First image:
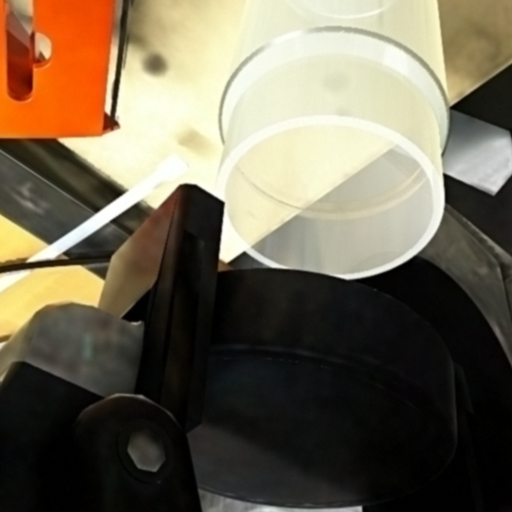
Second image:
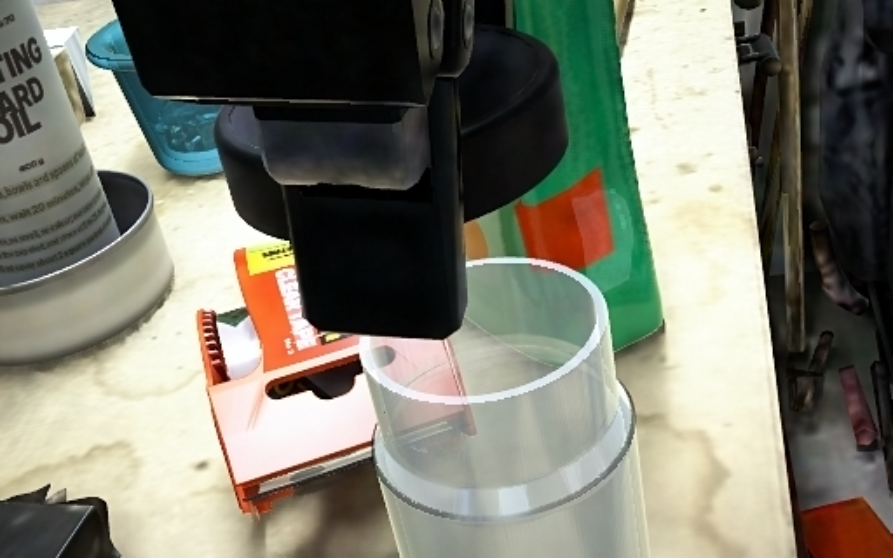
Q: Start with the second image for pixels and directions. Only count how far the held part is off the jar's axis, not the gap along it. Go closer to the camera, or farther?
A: Closer.

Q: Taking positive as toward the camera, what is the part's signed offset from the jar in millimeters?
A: -2 mm

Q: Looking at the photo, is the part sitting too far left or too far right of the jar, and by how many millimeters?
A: Too far left, 7 mm
